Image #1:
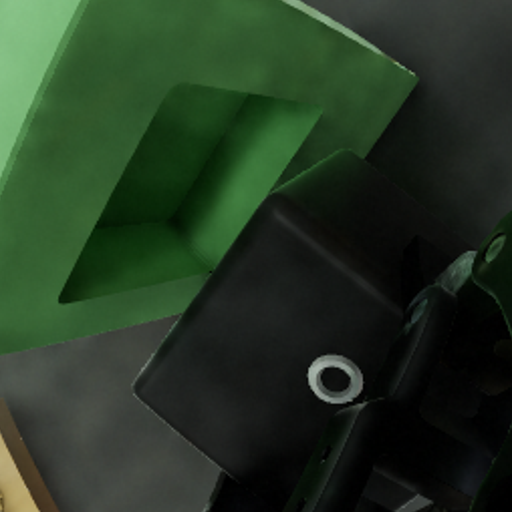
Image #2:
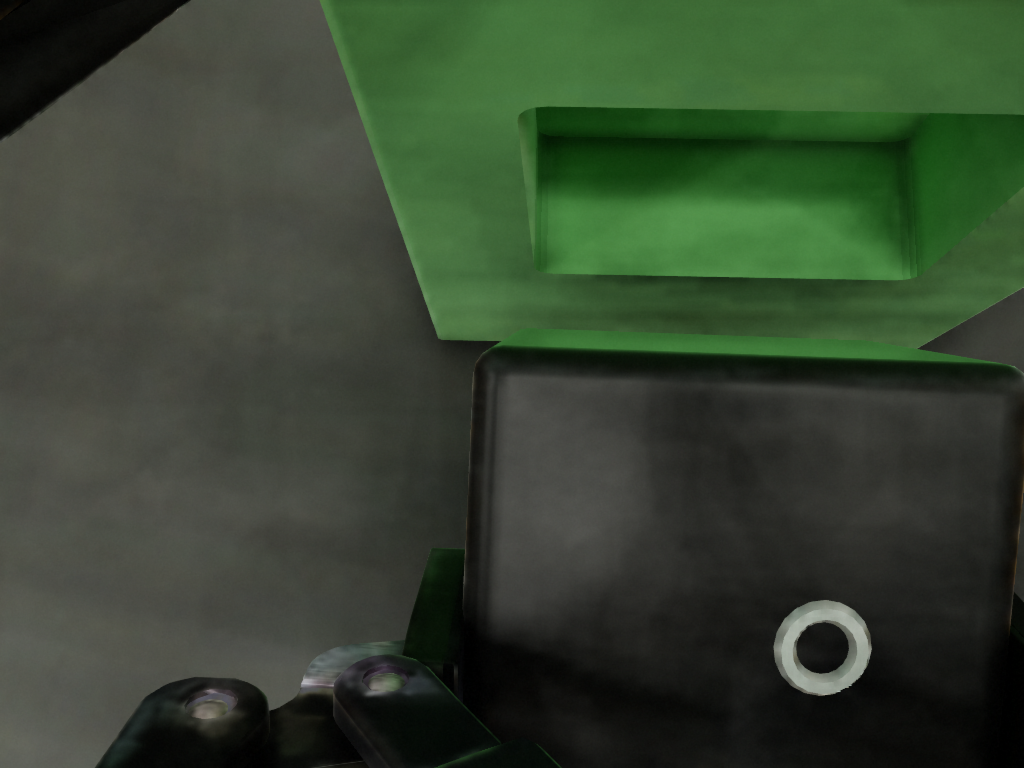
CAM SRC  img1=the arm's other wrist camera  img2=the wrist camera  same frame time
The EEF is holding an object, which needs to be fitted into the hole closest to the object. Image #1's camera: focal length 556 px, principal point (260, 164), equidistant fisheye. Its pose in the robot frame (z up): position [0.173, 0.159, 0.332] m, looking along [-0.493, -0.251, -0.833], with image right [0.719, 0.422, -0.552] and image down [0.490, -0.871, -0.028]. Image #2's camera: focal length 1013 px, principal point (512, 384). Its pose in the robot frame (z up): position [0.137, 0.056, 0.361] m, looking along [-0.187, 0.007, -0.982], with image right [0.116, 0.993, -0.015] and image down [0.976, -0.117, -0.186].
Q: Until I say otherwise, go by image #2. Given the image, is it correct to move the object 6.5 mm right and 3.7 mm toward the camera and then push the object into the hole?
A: Not yet. Swing the object's back end 4° right and 16° toward the camera, pivoting on its leading end. Then make that move, and push it straight in.
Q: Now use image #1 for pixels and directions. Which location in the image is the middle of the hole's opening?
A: (199, 199)
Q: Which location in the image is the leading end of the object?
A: (243, 258)
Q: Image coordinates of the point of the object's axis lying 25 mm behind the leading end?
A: (309, 311)
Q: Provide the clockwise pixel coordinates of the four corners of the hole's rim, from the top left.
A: (179, 70), (325, 108), (211, 275), (54, 305)
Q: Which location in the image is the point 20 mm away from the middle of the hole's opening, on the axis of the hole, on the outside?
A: (241, 244)
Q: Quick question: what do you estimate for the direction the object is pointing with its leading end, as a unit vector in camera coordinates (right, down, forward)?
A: [-0.77, -0.60, 0.20]
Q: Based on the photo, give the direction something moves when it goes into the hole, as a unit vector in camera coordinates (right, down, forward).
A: [-0.65, -0.61, 0.45]
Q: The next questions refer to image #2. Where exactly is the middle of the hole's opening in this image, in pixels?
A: (757, 212)
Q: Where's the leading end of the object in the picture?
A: (719, 342)
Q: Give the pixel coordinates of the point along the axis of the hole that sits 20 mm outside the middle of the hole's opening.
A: (760, 331)
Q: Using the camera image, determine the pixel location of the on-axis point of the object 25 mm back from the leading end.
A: (711, 492)
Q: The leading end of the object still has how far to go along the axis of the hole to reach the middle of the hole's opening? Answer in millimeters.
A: 20.8 mm
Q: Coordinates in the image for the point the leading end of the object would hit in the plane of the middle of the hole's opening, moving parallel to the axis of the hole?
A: (717, 221)
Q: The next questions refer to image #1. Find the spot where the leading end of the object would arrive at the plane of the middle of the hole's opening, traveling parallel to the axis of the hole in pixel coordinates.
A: (200, 213)
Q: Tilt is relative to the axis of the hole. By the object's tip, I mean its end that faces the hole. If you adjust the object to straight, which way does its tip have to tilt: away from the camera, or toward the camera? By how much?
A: Away from the camera, 15 degrees
